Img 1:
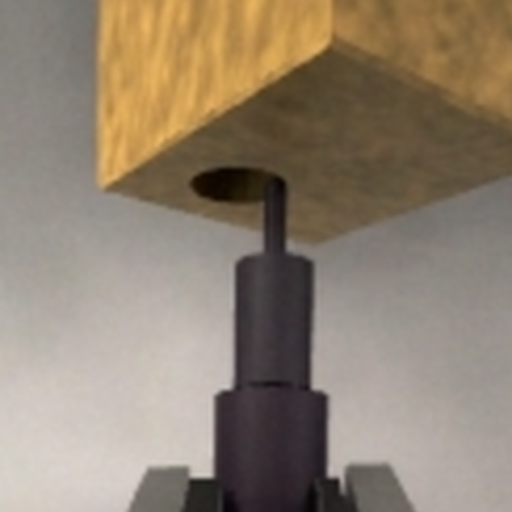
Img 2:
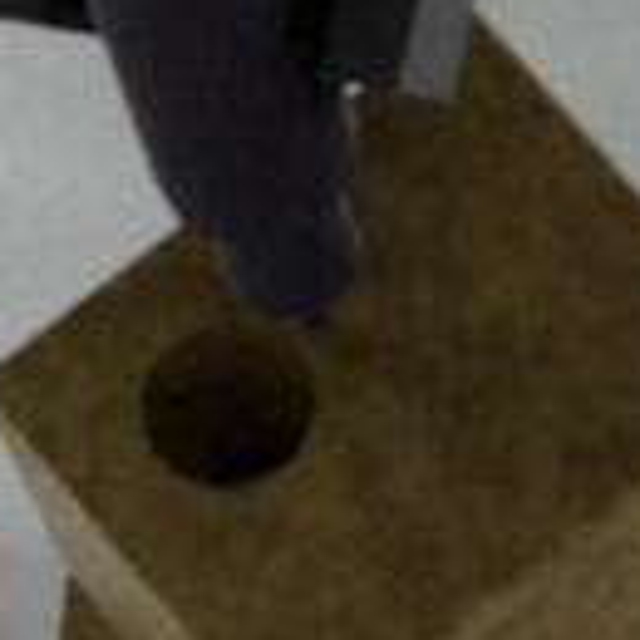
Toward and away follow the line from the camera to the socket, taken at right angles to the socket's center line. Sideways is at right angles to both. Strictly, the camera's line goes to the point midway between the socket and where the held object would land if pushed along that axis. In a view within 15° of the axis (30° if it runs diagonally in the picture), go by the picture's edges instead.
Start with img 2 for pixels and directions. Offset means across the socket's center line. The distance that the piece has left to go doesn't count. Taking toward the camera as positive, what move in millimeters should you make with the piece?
2 mm
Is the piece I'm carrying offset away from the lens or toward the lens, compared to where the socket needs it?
It's offset away from the lens.
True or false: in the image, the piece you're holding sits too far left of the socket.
False
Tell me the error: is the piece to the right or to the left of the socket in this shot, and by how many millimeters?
To the right, 6 millimeters
